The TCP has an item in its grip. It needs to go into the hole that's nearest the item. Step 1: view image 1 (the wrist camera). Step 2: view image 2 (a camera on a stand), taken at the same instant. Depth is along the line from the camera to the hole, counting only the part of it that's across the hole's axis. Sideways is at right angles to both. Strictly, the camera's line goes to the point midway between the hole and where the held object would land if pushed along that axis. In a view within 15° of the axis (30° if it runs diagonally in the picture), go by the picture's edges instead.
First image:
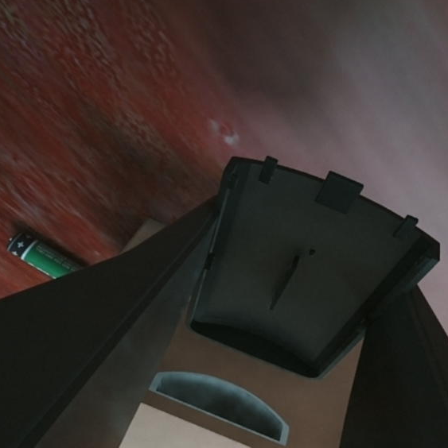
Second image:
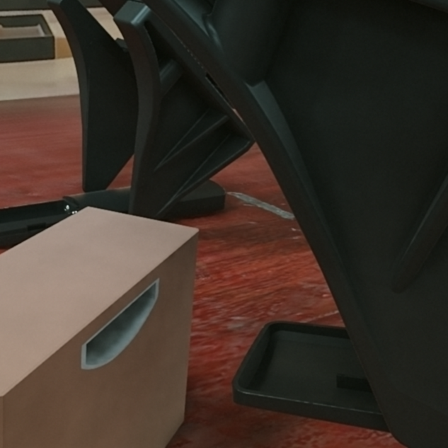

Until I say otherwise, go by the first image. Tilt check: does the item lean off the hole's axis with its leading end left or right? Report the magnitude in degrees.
Right, 0.3 degrees
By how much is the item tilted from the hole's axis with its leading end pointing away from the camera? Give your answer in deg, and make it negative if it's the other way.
7.5
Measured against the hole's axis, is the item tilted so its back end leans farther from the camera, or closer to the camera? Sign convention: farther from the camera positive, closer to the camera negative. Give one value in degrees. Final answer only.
-7.5
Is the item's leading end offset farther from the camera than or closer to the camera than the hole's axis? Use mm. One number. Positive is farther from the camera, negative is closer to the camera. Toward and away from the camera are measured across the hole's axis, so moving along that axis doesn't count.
0.4
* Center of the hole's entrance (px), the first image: [224, 399]
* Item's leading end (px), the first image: [254, 344]
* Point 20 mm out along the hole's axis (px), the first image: [242, 367]
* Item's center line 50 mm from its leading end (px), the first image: [323, 223]
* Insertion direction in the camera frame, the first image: [-0.34, 0.70, 0.63]
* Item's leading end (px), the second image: [248, 365]
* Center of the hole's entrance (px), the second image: [123, 329]
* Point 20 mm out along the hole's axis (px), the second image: [200, 351]
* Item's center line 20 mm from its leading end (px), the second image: [340, 379]
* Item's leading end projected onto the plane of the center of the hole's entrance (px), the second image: [123, 330]
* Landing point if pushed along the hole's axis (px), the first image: [223, 397]
